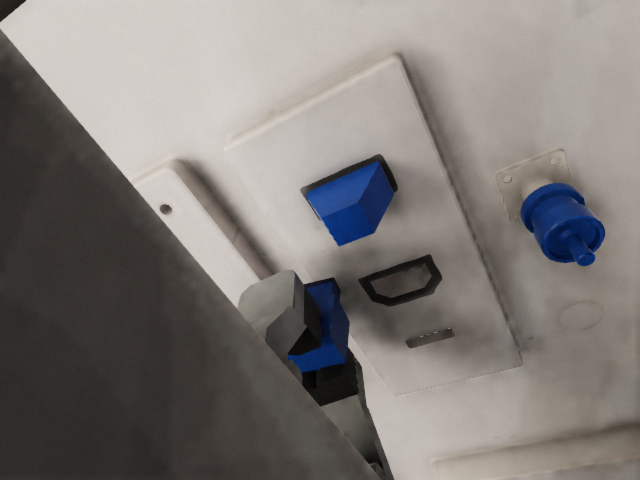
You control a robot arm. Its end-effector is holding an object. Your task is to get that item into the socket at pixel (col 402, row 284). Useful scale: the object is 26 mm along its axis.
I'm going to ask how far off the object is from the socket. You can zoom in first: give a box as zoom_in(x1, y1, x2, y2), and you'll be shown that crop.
zoom_in(160, 100, 540, 480)
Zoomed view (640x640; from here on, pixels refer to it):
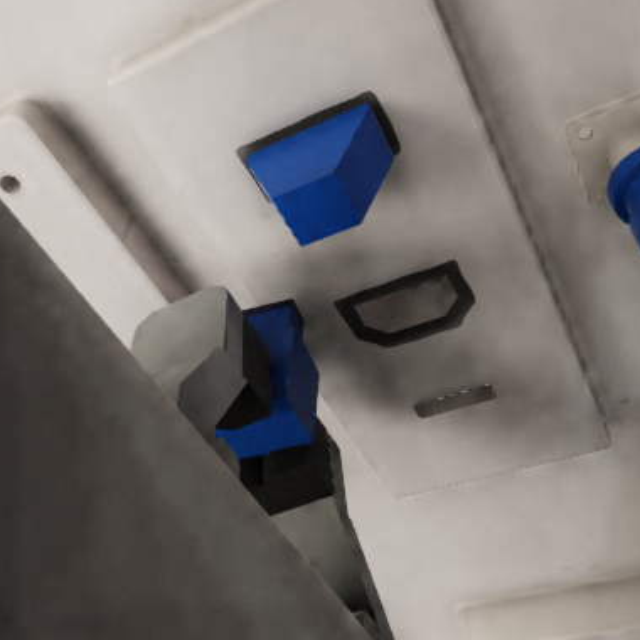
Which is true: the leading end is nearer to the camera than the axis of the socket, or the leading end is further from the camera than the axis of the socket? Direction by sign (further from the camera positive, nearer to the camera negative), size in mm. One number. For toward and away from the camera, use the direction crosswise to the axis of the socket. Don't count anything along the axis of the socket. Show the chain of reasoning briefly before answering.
Leading end at (260, 323), socket at (407, 310)
Gap along the axis ≈ 0.9 mm
Pushed straight in, it lands at (261, 320)
Its miss has a component of 13.3 px further from the camera
Scale that way ≈ 3.96 px/mm
Offset = 13.3 / 3.96 = 3.4 mm
=> +3.4
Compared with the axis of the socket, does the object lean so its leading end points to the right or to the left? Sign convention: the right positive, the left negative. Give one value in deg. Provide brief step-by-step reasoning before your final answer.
Leading end at (260, 323)
20 mm back along its center line: (245, 404)
If it were straight, that would be at (249, 404)
The difference has a component of 4.6 px to the left
At about 5.9 px/mm, that's 4.6 / 5.9 = 0.8 mm
Its rear end leans asin(0.8 / 20) = 2° that way, so its leading end points to the right
=> +2
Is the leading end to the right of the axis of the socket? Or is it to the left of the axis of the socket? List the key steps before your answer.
Leading end at (260, 323), socket at (407, 310)
Gap along the axis ≈ 0.9 mm
Pushed straight in, it lands at (261, 320)
Its miss has a component of 146.3 px to the left
Scale that way ≈ 5.31 px/mm
Offset = 146.3 / 5.31 = 27.6 mm
=> Left
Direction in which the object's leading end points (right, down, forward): [0.12, -0.59, 0.80]
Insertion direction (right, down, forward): [0.08, -0.58, 0.81]
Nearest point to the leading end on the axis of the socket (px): (408, 313)
